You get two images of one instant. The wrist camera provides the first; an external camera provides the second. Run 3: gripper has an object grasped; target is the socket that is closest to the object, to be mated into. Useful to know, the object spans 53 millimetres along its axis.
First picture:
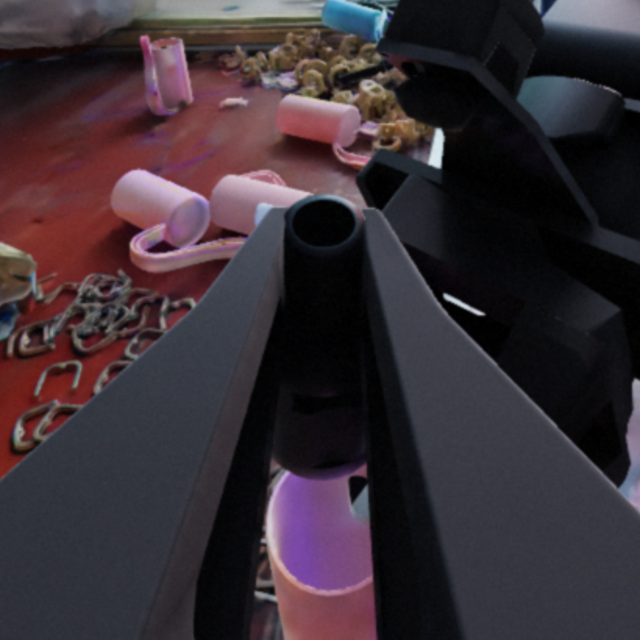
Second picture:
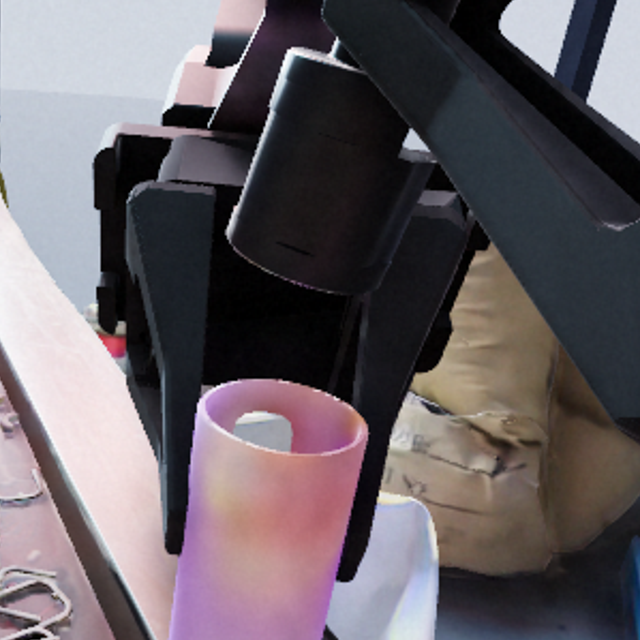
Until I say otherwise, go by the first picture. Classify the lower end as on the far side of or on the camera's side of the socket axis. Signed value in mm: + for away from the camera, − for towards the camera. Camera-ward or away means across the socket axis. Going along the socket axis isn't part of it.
1.7
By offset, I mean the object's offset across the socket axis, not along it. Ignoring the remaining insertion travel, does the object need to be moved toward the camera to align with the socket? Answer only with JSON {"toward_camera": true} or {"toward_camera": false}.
{"toward_camera": true}
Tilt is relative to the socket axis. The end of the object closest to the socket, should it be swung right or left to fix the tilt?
It should be swung right.
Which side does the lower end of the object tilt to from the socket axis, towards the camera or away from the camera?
away
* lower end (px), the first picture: (322, 408)
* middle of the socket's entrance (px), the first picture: (334, 513)
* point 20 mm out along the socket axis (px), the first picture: (326, 447)
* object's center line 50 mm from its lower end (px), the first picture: (323, 234)
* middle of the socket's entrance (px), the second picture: (282, 413)
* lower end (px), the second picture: (300, 260)
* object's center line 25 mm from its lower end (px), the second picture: (359, 114)
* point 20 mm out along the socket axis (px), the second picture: (299, 312)
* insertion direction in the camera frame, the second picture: [-0.08, 0.91, 0.40]
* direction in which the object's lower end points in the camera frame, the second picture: [-0.26, 0.85, 0.46]
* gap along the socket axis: 28.8 mm
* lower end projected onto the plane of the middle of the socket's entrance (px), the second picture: (275, 410)
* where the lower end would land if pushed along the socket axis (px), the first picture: (334, 505)
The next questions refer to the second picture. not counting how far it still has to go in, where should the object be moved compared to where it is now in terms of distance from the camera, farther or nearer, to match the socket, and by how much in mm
nearer, 1.1 mm
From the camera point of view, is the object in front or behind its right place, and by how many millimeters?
Behind, 1.1 mm
